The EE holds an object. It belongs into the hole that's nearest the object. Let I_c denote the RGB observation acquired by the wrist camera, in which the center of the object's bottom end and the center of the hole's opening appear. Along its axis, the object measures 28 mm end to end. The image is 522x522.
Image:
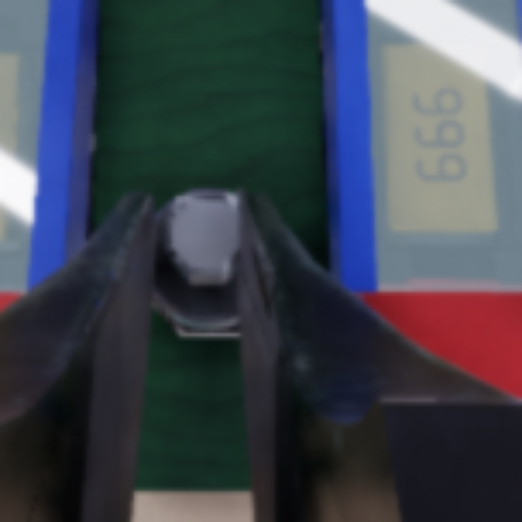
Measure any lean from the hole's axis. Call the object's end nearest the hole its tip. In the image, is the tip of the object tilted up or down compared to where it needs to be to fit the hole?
down
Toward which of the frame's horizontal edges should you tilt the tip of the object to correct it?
Toward the top edge
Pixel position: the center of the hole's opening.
[209, 265]
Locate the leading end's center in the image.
[210, 265]
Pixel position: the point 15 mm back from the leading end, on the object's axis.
[208, 249]
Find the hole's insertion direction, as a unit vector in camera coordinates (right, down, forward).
[0.01, 0.22, 0.97]
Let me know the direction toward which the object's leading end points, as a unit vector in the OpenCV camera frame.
[0.01, 0.41, 0.91]
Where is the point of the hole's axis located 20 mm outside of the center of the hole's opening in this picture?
[206, 265]
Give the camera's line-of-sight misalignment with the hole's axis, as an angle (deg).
2
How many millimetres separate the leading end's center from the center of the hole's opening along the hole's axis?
Can't tell exactly when looking along the axis: probably 0 to 18 mm. A look from the side would help.
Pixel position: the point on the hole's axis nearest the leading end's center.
[209, 265]
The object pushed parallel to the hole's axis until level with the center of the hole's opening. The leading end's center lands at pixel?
[211, 265]
